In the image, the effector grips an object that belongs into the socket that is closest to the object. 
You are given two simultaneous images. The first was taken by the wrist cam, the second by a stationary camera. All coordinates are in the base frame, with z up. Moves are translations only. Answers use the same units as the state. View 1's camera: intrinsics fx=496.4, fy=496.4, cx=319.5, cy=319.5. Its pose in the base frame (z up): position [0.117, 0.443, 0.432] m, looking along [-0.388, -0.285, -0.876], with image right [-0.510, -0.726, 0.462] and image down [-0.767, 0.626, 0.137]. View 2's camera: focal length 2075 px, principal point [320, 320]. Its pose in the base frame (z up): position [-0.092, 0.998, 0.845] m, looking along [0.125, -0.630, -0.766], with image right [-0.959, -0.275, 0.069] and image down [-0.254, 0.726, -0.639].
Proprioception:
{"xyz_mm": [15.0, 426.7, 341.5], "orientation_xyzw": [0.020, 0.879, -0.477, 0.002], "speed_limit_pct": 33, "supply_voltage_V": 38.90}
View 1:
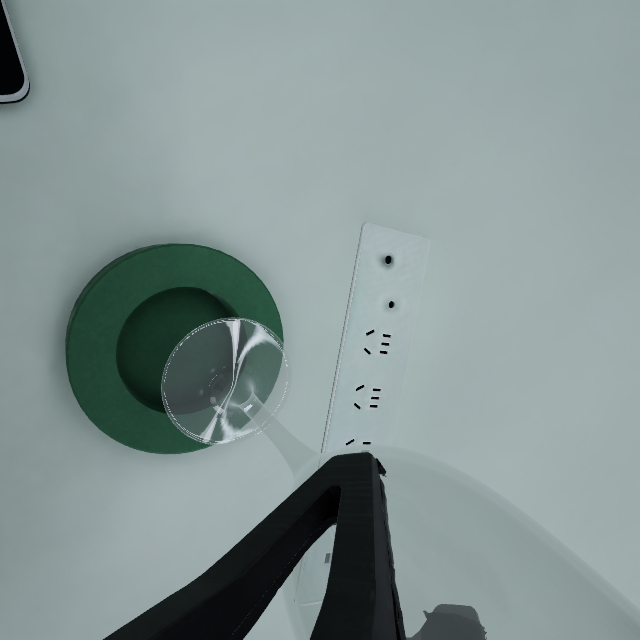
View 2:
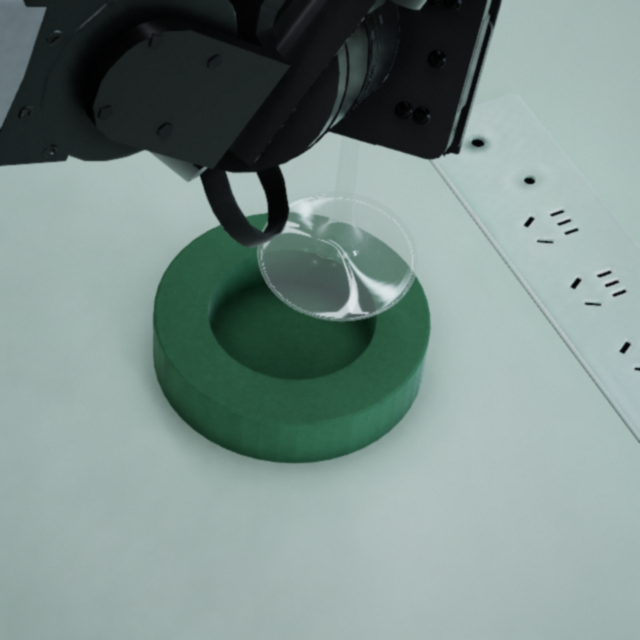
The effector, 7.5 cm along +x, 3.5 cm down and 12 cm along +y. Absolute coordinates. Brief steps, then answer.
Now at [15.0, 426.7, 341.5]
Move by [75.0, 120.0, -35.0]
x: 15.0 + 75.0 = 90.0
y: 426.7 + 120.0 = 546.7
z: 341.5 - 35.0 = 306.5
So: [90.0, 546.7, 306.5]
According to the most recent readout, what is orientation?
[0.020, 0.879, -0.477, 0.002]
